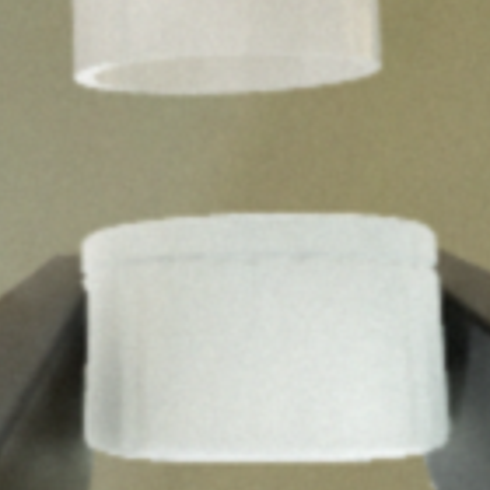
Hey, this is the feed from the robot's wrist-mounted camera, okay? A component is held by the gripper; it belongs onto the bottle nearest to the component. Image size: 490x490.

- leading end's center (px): (255, 237)
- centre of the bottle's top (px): (225, 75)
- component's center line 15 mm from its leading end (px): (261, 401)
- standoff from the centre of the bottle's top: 13 mm
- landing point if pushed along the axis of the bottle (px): (250, 95)
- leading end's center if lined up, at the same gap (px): (230, 240)
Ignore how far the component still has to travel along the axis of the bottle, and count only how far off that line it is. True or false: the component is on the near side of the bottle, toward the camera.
False
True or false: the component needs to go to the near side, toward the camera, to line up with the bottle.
True
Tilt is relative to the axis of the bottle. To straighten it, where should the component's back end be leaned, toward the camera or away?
It should be leaned away from the camera.
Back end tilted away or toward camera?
toward
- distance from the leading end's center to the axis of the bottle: 14 mm
